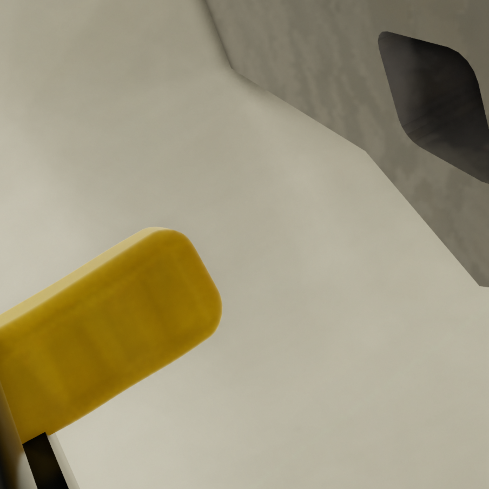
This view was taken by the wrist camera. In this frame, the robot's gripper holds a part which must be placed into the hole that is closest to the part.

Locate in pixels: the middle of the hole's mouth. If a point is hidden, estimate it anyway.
[433, 104]
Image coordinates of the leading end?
[200, 262]
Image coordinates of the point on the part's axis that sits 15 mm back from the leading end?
[72, 339]
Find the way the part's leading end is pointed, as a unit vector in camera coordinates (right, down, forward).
[0.86, -0.50, 0.11]
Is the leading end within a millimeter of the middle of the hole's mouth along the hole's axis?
no
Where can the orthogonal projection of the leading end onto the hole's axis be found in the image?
[184, 233]
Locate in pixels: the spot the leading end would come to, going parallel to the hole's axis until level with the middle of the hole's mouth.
[450, 132]
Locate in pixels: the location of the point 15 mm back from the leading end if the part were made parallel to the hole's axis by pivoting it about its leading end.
[69, 330]
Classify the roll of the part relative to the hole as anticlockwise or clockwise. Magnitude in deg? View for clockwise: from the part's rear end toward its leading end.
22.0 degrees anticlockwise
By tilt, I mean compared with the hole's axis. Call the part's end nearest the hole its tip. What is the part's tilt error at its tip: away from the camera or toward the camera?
The tip is off by 3.9° away from the camera.
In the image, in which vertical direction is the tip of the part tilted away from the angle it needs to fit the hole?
Up
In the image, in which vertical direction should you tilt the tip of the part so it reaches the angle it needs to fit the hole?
Down
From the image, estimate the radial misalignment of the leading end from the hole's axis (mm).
3.4
